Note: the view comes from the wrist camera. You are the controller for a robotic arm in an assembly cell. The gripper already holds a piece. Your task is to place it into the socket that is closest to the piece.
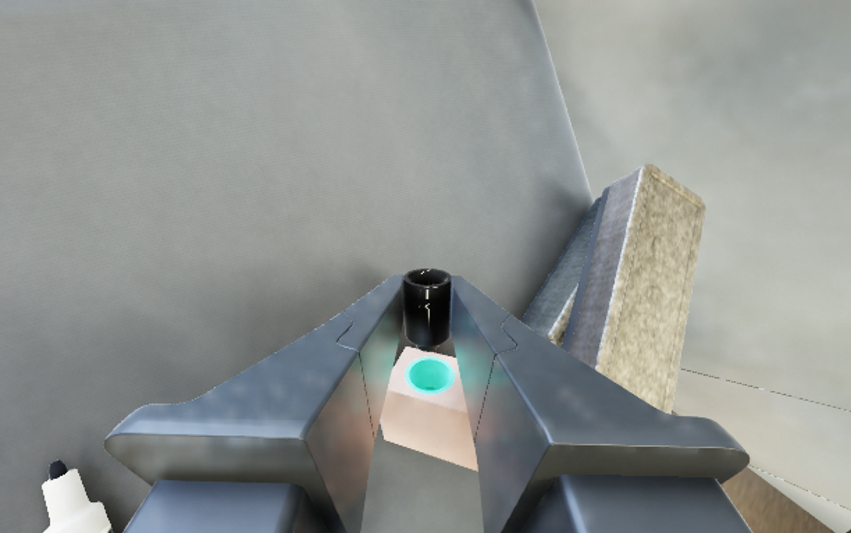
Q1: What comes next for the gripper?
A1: Swing the piece's rear end 4° nearer to the camera, pivoting on its leading end. Move the piece 1.1 mm to the right and 5.7 mm further from the camera. Then slide it straight in.
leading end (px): (427, 345)
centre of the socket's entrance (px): (429, 374)
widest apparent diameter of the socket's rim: 41 px
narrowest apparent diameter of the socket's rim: 31 px
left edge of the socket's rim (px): (409, 373)
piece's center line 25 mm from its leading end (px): (427, 287)
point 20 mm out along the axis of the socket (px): (430, 337)
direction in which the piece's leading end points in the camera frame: [0.00, 0.94, 0.34]
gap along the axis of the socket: 20.8 mm
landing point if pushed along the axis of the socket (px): (427, 384)
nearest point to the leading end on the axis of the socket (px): (430, 336)
